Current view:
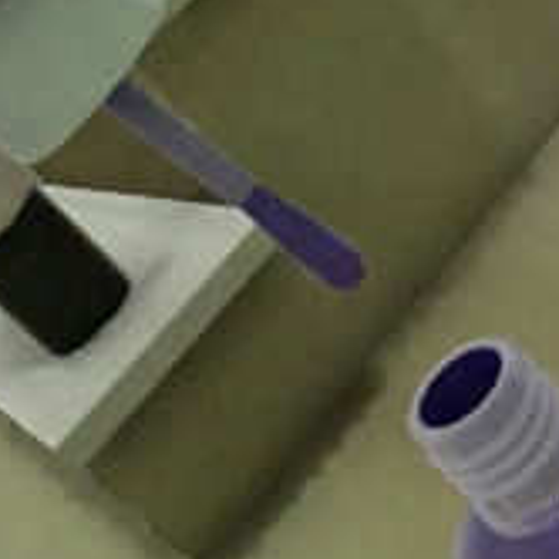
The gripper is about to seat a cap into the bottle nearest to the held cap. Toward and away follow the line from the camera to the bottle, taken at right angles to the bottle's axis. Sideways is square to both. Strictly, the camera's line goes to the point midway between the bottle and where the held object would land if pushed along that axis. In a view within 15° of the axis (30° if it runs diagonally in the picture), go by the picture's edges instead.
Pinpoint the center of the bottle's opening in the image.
(459, 386)

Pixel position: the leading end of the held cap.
(354, 278)

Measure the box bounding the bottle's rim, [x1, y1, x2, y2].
[419, 346, 500, 427]

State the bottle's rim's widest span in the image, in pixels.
102

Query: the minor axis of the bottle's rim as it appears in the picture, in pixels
52

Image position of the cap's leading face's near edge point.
(361, 285)

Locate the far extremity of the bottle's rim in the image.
(441, 367)

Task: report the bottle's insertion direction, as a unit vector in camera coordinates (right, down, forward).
[0.60, 0.70, 0.39]

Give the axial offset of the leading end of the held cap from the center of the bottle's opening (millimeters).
13.8

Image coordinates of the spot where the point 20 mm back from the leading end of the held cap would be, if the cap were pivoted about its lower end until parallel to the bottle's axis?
(197, 111)

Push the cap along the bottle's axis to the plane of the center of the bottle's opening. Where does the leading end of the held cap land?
(451, 379)

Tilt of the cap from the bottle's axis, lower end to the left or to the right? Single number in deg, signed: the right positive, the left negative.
8

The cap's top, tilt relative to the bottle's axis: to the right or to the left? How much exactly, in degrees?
8° left

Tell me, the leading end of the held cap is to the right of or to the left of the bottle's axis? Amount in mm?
0.1 mm left

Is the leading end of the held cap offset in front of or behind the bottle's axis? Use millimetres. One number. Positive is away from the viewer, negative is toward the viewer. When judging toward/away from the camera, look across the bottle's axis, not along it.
1.8

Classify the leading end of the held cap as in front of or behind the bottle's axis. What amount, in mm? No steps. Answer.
1.8 mm behind
